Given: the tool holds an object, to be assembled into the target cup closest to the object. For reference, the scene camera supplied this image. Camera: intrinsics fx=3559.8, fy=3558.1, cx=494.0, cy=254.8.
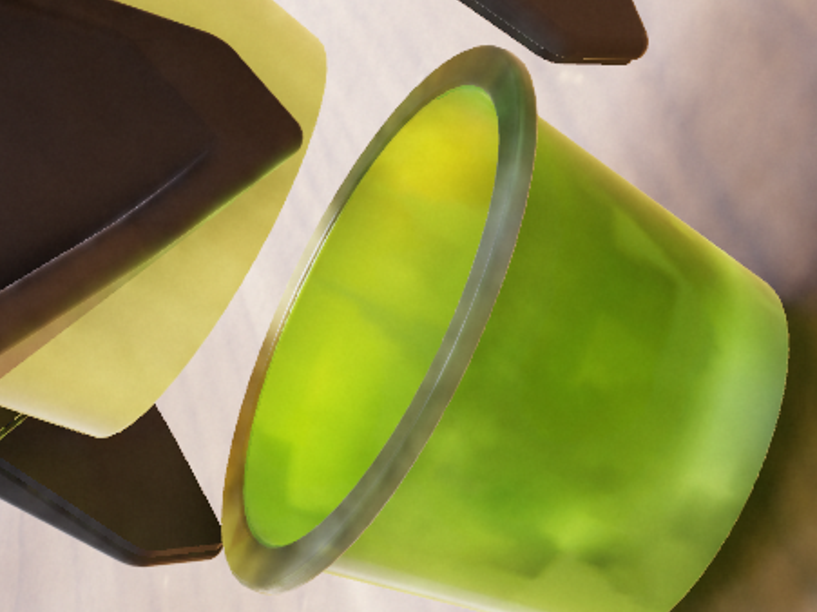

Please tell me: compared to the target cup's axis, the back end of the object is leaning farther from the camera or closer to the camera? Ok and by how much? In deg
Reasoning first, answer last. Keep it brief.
Leading end at (205, 236)
10 mm back along its center line: (113, 185)
If it were straight, that would be at (110, 191)
The difference has a component of 0.5 px farther from the camera
At about 2.44 px/mm, that's 0.5 / 2.44 = 0.2 mm
Its back end leans asin(0.2 / 10) = 1° that way, so its leading end points closer to the camera
=> Farther, 1 deg

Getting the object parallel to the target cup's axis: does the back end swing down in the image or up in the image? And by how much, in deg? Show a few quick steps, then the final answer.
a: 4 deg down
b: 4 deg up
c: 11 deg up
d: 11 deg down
Leading end at (205, 236)
10 mm back along its center line: (113, 185)
If it were straight, that would be at (110, 191)
The difference has a component of 7.5 px up in the image
At about 10.84 px/mm, that's 7.5 / 10.84 = 0.7 mm
Its back end leans asin(0.7 / 10) = 4° that way, so its leading end points down in the image
=> a

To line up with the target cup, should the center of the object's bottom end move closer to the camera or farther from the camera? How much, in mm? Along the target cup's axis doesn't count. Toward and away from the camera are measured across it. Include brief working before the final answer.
Leading end at (205, 236), target cup at (364, 312)
Gap along the axis ≈ 17.0 mm
Pushed straight in, it lands at (363, 310)
Its miss has a component of 1.6 px farther from the camera
Scale that way ≈ 3.17 px/mm
Offset = 1.6 / 3.17 = 0.5 mm
=> Closer, 0.5 mm
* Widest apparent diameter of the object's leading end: 460 px
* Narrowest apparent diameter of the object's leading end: 107 px
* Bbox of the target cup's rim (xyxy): [242, 84, 495, 543]
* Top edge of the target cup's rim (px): (471, 85)
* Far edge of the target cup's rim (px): (300, 282)
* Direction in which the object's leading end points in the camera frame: [0.83, 0.47, 0.30]
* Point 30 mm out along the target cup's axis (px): (82, 179)
